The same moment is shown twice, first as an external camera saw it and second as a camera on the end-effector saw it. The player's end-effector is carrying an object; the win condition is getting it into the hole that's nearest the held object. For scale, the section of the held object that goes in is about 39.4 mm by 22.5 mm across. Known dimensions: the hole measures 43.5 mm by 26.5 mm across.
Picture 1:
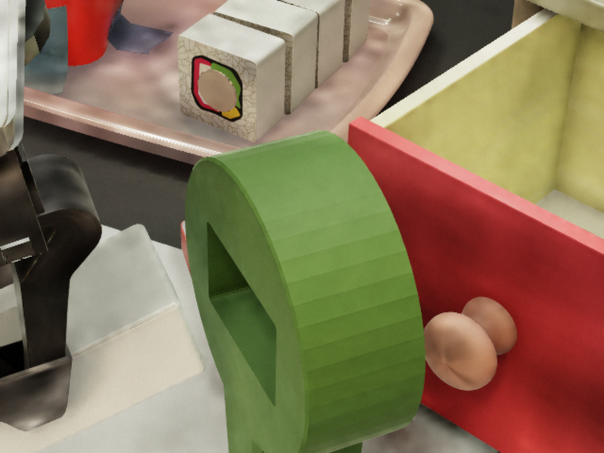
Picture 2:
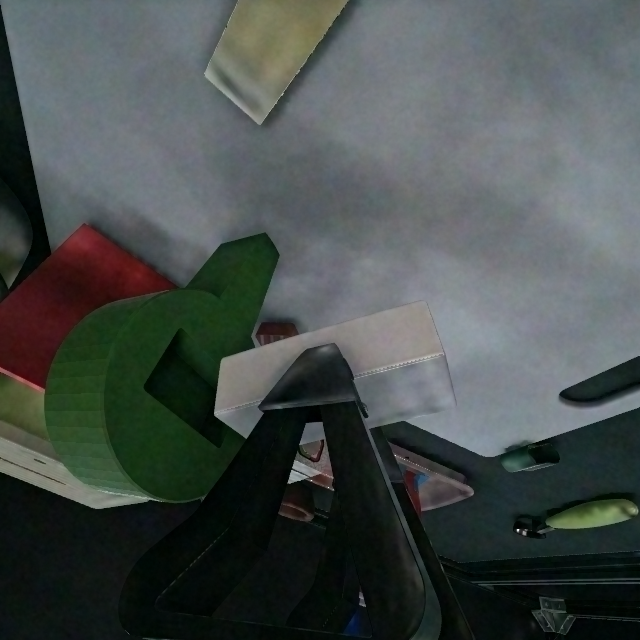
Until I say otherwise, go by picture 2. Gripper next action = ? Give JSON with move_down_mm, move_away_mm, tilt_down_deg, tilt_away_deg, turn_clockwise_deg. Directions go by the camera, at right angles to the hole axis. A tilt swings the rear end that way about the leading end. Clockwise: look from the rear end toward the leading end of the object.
{"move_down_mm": -7.2, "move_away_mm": -9.4, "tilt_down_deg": 13, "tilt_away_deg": -13, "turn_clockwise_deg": 7}
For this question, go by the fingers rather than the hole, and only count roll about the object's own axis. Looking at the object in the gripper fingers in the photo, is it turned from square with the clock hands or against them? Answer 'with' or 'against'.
against
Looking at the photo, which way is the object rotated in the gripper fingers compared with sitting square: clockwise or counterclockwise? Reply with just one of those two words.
counterclockwise
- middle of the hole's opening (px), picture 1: (240, 312)
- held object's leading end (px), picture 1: (175, 292)
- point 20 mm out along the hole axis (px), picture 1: (163, 334)
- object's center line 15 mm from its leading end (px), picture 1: (120, 319)
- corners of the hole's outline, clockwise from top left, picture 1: (206, 219), (276, 327), (275, 409), (208, 299)
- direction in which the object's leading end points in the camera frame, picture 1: [0.90, -0.43, 0.09]
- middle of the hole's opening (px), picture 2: (200, 390)
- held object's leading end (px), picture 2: (242, 408)
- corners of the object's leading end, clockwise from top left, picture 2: (216, 358), (265, 403), (265, 454), (211, 415)
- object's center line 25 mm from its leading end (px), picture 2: (303, 392)
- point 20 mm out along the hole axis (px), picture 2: (242, 388)
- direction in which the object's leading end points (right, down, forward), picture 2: [-0.93, 0.28, 0.22]
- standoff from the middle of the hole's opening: 12.3 mm
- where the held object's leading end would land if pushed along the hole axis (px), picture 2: (217, 408)
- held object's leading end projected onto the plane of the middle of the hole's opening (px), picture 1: (222, 280)
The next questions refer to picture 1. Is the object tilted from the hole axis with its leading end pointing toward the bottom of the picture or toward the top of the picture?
up
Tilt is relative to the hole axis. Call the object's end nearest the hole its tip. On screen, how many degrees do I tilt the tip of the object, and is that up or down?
10°, down
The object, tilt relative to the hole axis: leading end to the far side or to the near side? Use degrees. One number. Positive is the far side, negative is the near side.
-15
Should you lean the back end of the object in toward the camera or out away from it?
toward
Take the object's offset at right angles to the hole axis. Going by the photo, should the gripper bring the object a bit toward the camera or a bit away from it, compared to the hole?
A bit toward the camera, 7.9 mm.
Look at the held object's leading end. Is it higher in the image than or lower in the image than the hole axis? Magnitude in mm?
higher, 8.9 mm
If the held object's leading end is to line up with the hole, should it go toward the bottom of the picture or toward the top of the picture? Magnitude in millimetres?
down, 8.9 mm
